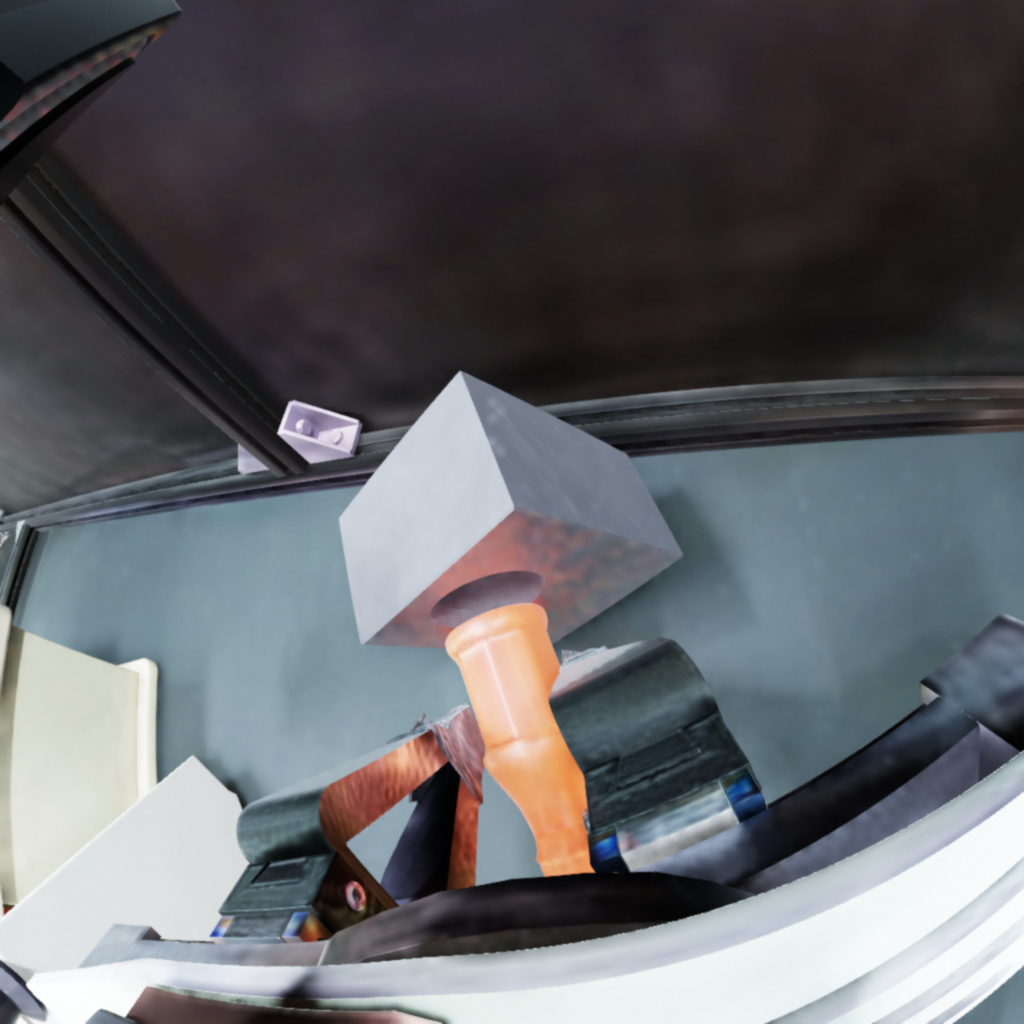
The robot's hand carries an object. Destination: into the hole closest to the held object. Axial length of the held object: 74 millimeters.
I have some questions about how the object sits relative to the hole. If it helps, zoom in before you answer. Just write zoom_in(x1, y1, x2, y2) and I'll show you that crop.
zoom_in(240, 520, 740, 1020)
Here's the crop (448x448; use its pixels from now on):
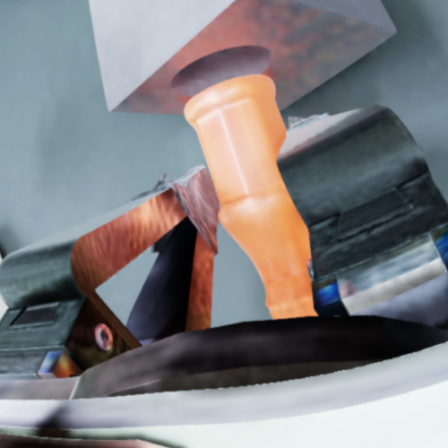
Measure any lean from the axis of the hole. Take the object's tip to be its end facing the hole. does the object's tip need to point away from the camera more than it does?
yes
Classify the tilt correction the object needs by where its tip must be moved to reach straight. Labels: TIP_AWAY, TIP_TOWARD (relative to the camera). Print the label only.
TIP_AWAY
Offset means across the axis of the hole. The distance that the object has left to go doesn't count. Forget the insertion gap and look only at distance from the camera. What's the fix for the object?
Move it toward the camera.
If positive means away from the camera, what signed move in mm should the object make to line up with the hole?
-13.6 mm
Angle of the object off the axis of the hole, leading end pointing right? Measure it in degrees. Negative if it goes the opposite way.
-1
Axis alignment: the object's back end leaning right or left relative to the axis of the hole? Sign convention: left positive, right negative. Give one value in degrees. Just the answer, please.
-1
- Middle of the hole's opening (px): (222, 73)
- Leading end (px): (227, 93)
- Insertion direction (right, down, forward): [-0.31, -0.79, 0.53]
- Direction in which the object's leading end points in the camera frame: [-0.33, -0.82, 0.47]
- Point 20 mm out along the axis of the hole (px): (243, 135)
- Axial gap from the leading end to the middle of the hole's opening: 1.4 mm
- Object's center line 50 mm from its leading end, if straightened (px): (279, 242)
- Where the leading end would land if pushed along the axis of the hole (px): (225, 89)
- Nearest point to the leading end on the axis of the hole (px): (223, 77)
